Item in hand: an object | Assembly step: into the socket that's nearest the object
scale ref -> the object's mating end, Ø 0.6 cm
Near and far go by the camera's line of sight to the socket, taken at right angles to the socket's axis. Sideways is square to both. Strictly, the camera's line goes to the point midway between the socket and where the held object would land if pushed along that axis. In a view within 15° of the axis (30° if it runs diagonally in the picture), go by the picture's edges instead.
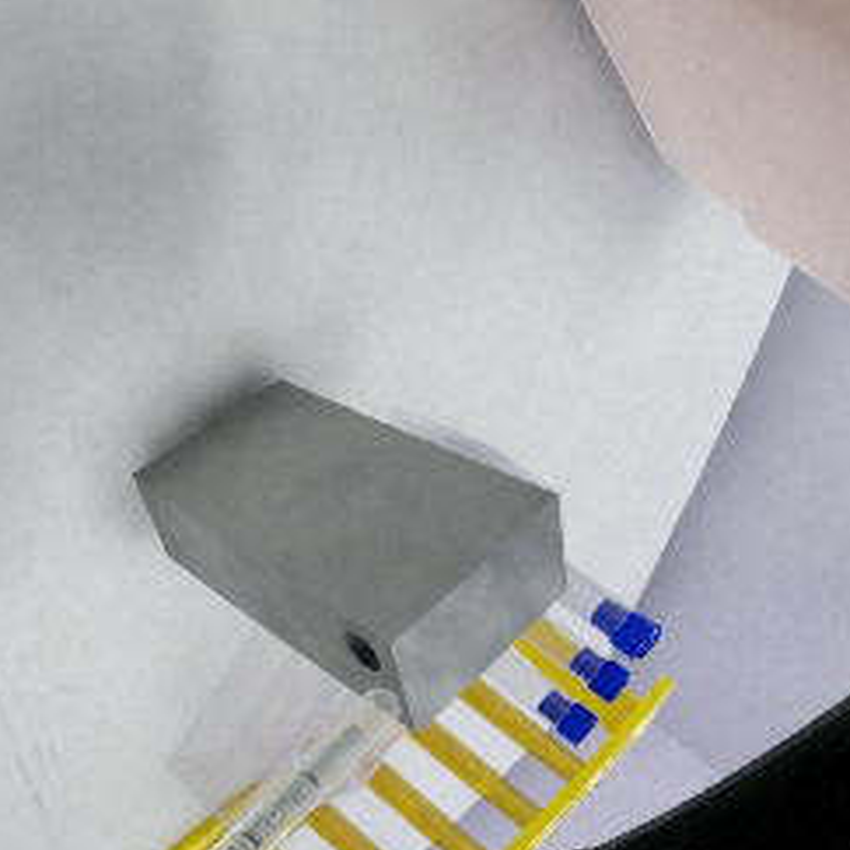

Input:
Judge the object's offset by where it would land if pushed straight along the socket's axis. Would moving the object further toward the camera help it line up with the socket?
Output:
No
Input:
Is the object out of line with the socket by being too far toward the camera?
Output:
Yes
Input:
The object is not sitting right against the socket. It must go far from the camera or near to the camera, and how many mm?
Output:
Far from the camera, by 7.3 mm.
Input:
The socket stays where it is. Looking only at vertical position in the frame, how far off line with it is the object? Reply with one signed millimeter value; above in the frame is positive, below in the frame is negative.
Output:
-8.2 mm
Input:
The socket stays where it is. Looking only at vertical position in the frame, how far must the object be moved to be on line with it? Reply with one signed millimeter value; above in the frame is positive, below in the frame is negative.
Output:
+8.2 mm
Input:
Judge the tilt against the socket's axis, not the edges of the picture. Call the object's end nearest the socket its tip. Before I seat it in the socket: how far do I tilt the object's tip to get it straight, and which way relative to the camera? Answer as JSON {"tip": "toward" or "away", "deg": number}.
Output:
{"tip": "toward", "deg": 13.7}
